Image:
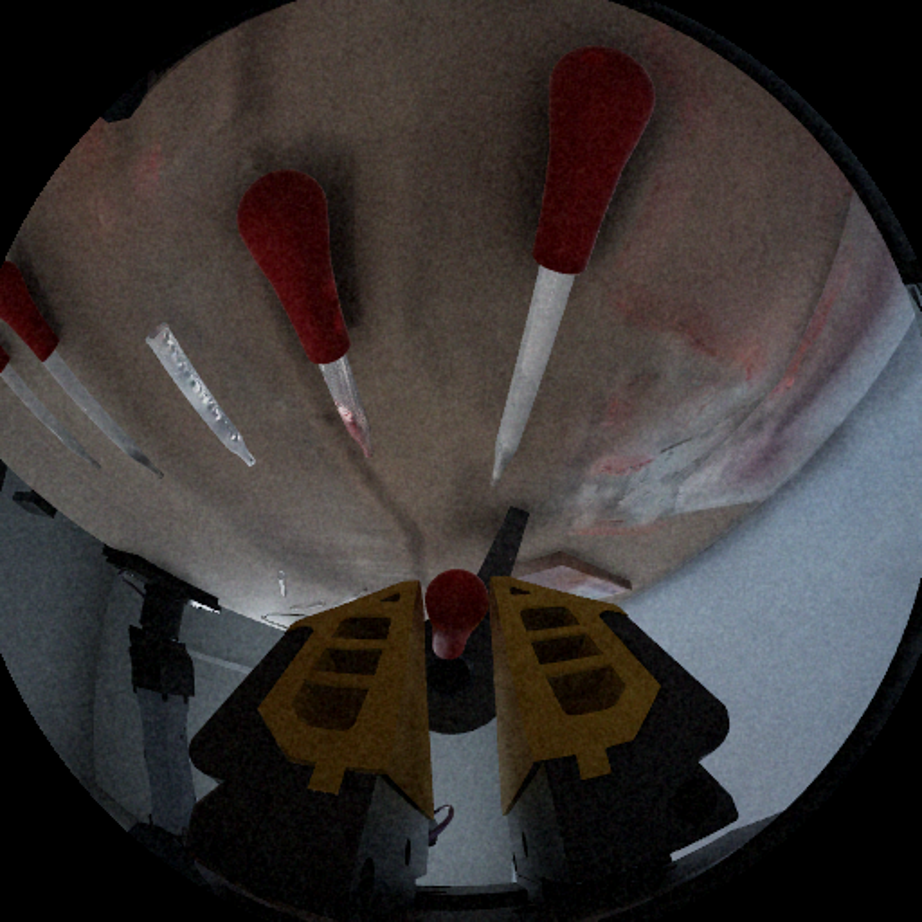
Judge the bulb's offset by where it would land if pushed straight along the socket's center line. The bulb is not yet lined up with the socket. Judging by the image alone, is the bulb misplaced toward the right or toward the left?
Toward the left
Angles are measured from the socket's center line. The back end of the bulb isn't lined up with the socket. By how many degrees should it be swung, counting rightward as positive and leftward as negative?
-2°
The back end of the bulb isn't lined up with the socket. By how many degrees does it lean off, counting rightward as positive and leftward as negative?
+2°
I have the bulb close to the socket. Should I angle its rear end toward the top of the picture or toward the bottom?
Bottom
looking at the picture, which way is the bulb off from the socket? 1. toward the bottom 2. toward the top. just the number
2
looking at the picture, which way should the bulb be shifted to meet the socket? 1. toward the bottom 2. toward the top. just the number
1
